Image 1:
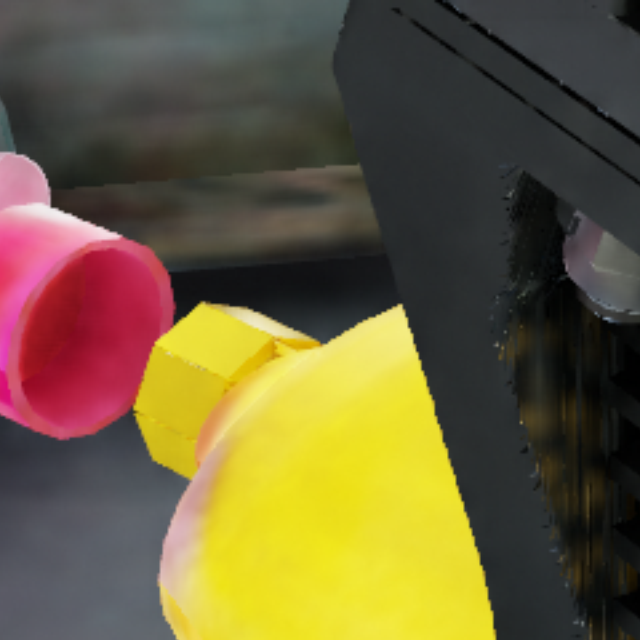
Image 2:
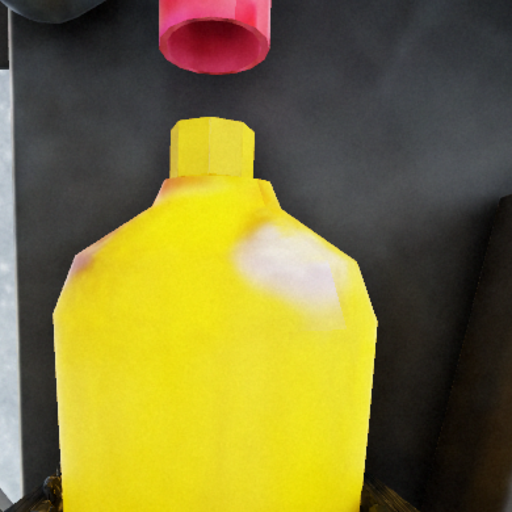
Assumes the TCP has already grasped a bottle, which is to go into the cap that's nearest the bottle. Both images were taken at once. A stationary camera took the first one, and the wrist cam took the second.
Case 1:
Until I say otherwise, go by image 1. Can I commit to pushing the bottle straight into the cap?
Yes. It's lined up and straight, so slide it straight in.
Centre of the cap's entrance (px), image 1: (89, 338)
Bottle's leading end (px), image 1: (201, 384)
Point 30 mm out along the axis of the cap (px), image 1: (321, 452)
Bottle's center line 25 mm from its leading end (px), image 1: (407, 485)
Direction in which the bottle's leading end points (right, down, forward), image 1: [-0.63, -0.35, 0.69]
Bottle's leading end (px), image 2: (212, 131)
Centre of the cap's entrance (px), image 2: (214, 48)
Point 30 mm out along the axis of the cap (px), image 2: (208, 218)
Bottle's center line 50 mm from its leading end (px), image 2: (206, 394)
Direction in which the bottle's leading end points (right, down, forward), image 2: [0.03, -0.99, -0.13]
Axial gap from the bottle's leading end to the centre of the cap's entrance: 14.5 mm
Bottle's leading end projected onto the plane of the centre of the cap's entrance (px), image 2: (215, 46)
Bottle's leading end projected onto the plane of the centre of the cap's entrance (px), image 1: (92, 331)
